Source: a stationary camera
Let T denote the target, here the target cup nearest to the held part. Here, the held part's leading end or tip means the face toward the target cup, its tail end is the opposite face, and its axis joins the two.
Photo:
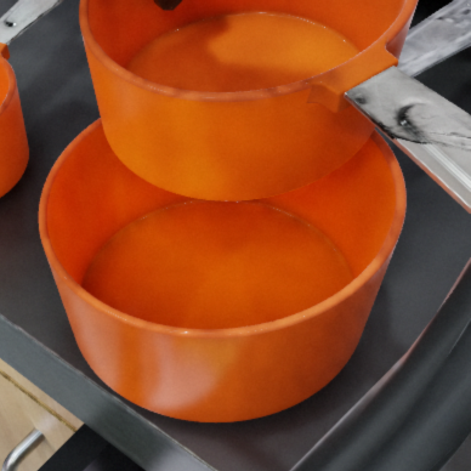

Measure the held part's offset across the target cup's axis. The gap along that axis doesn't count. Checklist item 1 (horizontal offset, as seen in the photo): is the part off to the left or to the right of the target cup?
Right

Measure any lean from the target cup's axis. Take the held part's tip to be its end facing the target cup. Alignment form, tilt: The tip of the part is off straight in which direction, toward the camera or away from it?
The tip is off straight by 3.5° away from the camera.

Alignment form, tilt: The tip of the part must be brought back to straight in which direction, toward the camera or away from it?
The tip must be brought back 3.5° toward the camera.

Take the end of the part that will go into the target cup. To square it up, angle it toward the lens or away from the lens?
Toward the lens

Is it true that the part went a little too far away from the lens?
Yes

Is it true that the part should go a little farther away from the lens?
No
